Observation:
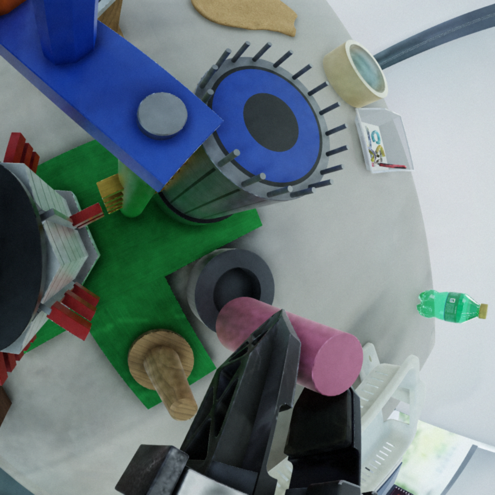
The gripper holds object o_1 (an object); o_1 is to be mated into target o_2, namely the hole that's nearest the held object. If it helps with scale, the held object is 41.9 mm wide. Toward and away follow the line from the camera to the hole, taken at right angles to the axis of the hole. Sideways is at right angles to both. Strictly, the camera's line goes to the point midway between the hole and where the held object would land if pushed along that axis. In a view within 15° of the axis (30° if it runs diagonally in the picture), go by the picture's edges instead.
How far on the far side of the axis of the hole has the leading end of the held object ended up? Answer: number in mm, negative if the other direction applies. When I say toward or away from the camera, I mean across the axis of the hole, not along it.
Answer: -1.7

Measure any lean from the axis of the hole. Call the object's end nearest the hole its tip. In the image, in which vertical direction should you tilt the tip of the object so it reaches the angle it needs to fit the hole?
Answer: Up

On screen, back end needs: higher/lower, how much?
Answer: Lower, 3°

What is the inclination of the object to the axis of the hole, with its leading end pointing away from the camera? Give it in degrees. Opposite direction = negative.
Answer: +12

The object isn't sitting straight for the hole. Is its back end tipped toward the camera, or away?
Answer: Toward
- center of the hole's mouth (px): (238, 293)
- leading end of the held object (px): (244, 325)
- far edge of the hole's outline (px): (257, 304)
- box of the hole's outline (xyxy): [213, 267, 260, 319]
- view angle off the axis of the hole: 29°
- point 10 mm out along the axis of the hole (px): (243, 296)
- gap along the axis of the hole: 32.5 mm
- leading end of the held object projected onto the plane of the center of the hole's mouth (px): (225, 314)
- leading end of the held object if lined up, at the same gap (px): (258, 301)
